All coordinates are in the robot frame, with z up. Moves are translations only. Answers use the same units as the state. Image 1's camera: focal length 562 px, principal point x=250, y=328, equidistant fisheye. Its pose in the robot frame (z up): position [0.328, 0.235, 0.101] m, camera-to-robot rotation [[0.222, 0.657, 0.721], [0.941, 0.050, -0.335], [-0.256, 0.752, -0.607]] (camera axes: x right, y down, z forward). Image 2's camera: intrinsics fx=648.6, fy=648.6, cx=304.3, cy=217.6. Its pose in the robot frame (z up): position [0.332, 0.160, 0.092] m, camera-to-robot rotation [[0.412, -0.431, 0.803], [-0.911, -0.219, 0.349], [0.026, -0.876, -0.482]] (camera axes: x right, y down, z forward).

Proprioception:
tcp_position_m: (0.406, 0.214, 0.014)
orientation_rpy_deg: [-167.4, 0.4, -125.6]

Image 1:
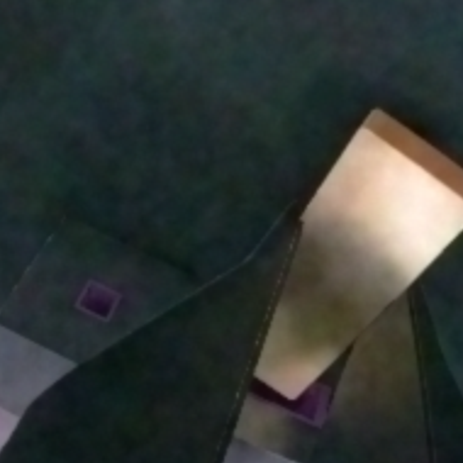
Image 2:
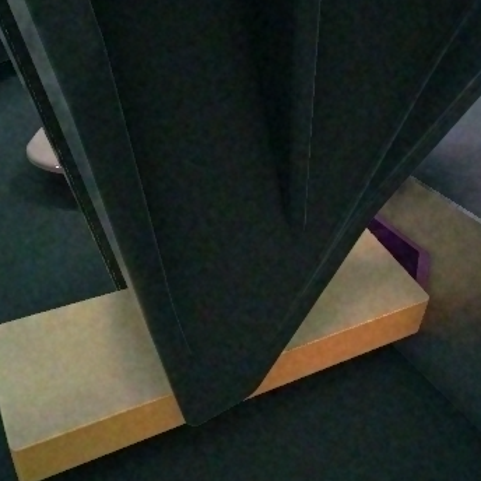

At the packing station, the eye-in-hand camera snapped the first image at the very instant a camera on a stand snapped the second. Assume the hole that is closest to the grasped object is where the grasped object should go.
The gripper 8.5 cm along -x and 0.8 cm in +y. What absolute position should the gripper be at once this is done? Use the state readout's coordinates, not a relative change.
(0.321, 0.222, 0.014)

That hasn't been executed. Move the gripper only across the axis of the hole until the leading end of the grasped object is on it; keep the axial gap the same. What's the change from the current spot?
(0.003, 0.005, 0.004)
